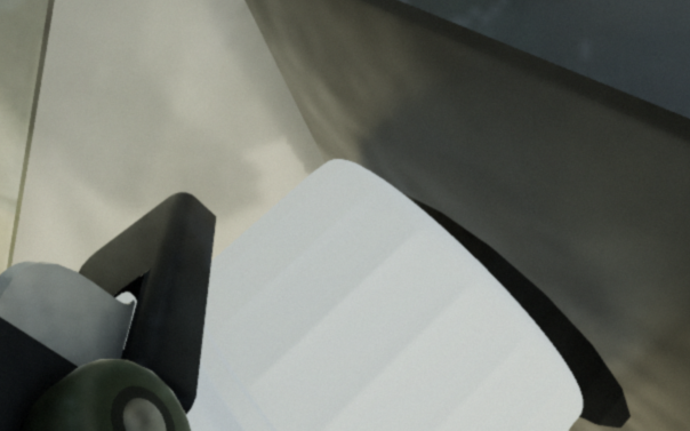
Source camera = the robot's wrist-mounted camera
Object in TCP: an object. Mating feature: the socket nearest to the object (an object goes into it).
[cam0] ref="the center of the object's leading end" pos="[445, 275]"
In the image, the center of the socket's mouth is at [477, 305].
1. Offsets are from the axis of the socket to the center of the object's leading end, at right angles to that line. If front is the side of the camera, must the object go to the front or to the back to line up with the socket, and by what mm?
To the back, 11.9 mm.
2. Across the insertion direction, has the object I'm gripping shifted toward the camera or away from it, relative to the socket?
It has shifted toward the camera.
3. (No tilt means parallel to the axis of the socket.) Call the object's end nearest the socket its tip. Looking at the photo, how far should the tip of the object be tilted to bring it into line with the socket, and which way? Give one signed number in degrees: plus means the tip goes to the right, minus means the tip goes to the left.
-2°
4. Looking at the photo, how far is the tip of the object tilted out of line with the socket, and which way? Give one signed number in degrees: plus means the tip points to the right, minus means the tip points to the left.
2°
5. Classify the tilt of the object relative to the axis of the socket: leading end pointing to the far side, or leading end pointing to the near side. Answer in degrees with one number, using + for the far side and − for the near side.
-5
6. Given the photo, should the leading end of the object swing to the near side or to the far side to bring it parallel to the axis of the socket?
Far side
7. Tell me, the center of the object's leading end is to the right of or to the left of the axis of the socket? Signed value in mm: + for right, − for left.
-7.8
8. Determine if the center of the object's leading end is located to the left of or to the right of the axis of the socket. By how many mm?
7.8 mm left
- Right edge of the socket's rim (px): [609, 427]
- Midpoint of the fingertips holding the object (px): [296, 336]
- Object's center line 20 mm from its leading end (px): [363, 355]
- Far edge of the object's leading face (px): [435, 294]
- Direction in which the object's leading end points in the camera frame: [0.73, -0.67, 0.10]
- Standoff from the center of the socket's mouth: 3.1 mm
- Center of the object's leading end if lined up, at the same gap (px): [467, 316]
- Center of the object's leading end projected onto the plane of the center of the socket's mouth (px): [457, 263]
